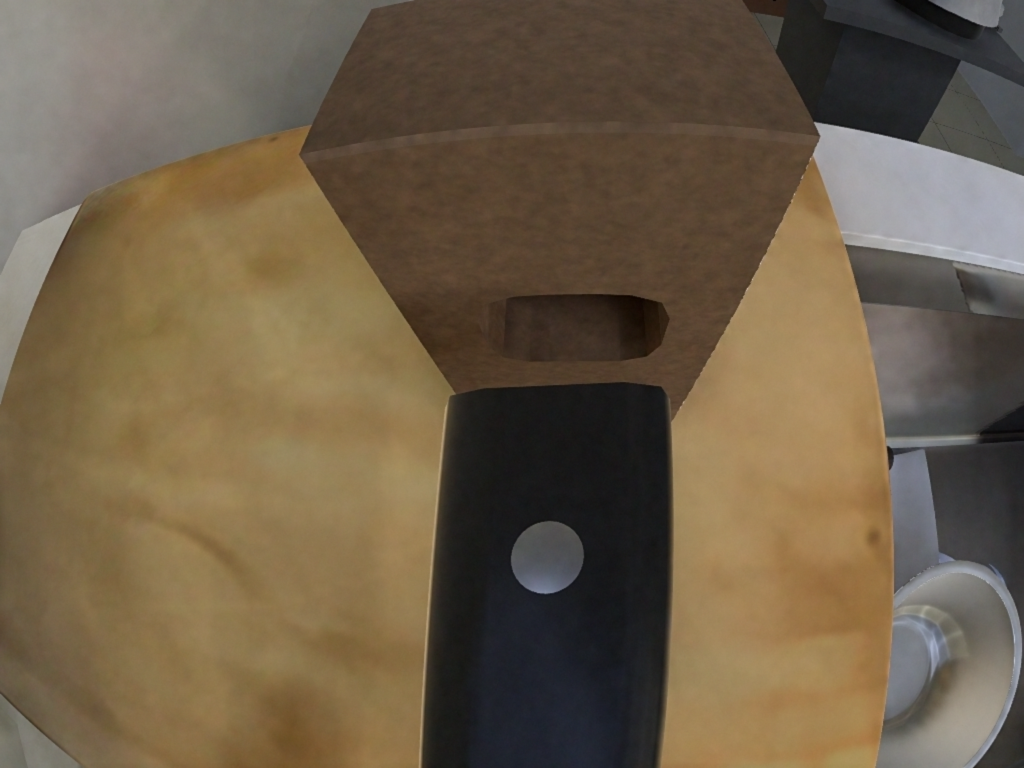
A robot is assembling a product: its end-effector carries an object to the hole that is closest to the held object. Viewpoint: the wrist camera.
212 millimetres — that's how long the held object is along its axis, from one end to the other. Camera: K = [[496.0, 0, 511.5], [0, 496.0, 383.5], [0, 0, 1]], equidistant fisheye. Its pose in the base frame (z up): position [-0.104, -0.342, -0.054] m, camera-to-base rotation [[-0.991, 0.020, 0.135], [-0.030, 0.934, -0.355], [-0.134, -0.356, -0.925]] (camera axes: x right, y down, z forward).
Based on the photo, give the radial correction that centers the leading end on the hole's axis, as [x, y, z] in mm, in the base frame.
[-1.8, 0.0, -9.6]
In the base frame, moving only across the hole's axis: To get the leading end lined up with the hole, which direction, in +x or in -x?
-x
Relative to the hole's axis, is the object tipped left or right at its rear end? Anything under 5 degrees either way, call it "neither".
neither
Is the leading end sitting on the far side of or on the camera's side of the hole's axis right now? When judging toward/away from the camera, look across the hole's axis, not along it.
Camera's side
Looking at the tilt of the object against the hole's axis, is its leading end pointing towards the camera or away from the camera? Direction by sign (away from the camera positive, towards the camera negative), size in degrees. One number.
0.6
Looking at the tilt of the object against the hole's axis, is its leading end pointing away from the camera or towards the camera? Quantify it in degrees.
0.6 degrees away
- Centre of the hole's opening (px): [573, 332]
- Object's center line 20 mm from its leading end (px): [553, 577]
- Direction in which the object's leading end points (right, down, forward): [0.05, -0.93, 0.36]
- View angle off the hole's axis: 63.2 degrees
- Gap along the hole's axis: 16 mm
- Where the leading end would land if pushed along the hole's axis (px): [559, 300]
